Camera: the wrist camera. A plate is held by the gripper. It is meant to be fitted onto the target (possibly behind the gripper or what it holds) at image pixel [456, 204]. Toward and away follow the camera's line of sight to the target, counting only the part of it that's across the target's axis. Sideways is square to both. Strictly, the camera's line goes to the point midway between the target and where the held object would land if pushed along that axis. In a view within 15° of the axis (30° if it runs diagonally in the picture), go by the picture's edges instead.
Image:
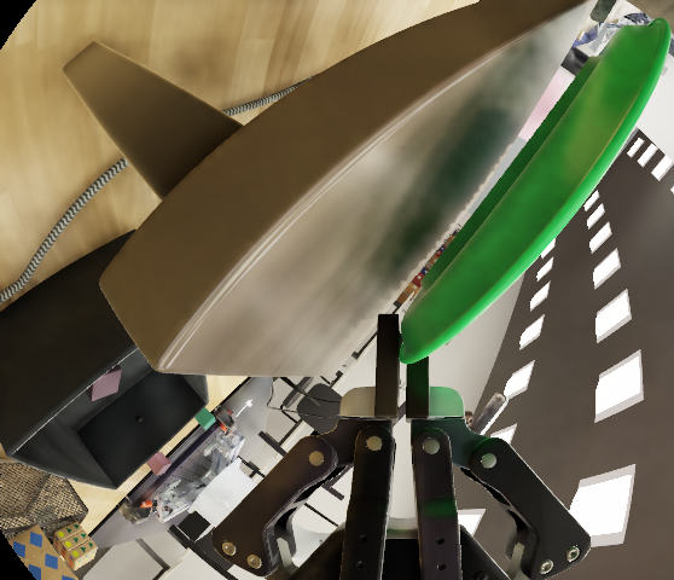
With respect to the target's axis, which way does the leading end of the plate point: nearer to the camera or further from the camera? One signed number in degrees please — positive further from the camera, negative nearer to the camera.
-2

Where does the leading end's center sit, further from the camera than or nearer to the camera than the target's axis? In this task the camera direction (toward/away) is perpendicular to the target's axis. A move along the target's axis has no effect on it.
Nearer
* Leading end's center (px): [506, 169]
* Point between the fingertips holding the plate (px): [403, 327]
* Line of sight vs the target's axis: 85°
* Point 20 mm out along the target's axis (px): [490, 229]
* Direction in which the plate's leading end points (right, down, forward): [-0.78, -0.62, 0.07]
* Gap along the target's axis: 10.0 mm
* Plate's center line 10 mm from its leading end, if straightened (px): [525, 183]
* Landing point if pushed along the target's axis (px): [487, 155]
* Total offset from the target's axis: 30.6 mm
